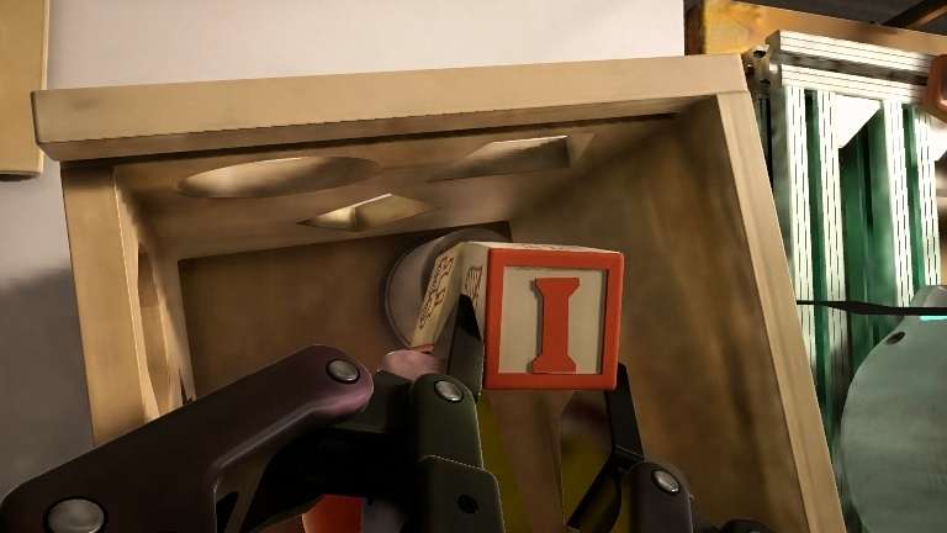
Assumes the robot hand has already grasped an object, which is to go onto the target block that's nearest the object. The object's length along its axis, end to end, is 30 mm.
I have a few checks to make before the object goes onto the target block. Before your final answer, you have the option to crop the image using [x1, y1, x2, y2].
[350, 210, 610, 470]
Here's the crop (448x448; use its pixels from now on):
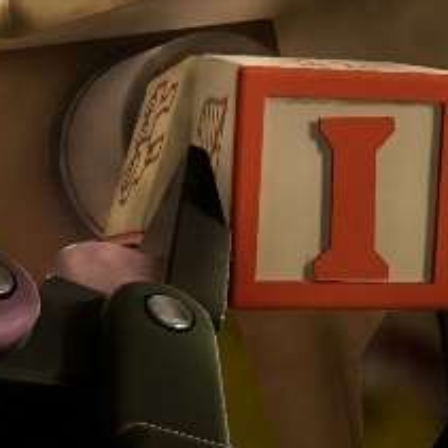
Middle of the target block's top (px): [254, 169]
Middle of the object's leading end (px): [291, 161]
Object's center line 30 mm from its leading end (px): [350, 192]
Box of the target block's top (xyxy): [138, 50, 362, 289]
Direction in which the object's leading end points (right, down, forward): [-0.18, -0.08, 0.98]
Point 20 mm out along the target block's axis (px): [297, 158]
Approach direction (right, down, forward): [-0.28, 0.14, 0.95]
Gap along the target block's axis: 17.9 mm
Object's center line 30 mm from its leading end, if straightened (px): [374, 138]

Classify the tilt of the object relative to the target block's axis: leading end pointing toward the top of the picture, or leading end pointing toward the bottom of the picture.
Up

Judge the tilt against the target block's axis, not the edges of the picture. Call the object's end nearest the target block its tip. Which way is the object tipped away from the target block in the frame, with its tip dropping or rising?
rising

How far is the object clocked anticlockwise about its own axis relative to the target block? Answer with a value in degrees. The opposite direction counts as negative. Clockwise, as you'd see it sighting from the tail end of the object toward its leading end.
+16

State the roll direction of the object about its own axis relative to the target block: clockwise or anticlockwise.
Anticlockwise

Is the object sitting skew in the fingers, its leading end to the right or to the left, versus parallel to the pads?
Left

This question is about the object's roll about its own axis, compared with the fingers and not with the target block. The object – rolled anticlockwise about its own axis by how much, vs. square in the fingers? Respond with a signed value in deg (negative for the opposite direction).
+21

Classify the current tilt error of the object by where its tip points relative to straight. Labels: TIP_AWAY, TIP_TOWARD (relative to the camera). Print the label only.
TIP_AWAY

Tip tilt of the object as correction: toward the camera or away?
As correction, the tip should be tilted 9° toward the camera.

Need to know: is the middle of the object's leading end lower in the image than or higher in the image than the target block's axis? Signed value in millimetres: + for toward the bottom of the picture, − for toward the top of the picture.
+0.2
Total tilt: 14 degrees
